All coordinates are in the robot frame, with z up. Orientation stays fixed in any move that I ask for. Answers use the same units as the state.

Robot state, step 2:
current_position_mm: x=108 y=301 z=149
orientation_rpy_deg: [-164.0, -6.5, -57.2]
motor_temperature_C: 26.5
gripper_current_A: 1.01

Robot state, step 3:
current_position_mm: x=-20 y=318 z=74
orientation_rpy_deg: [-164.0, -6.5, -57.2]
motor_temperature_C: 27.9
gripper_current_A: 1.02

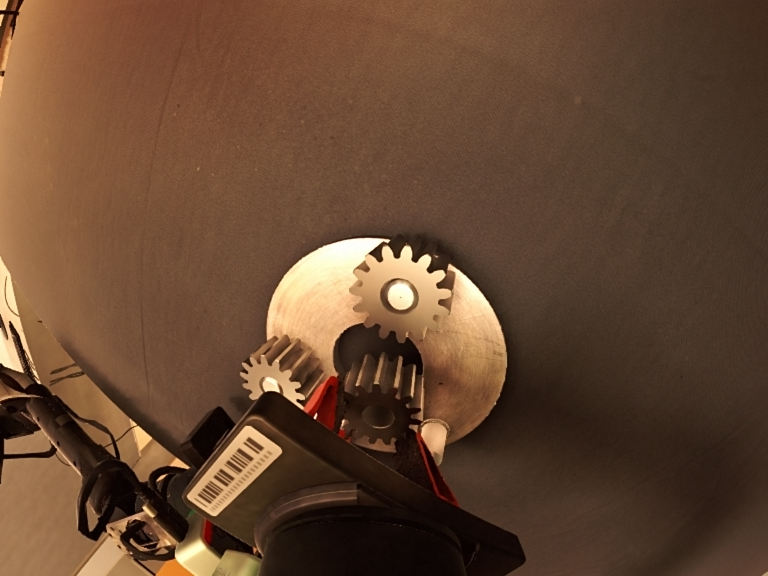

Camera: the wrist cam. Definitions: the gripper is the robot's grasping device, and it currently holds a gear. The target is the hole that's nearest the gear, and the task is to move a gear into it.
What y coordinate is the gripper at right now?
318
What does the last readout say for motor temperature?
27.9 C
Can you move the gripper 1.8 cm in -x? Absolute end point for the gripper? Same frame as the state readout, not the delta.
x=-38 y=318 z=74
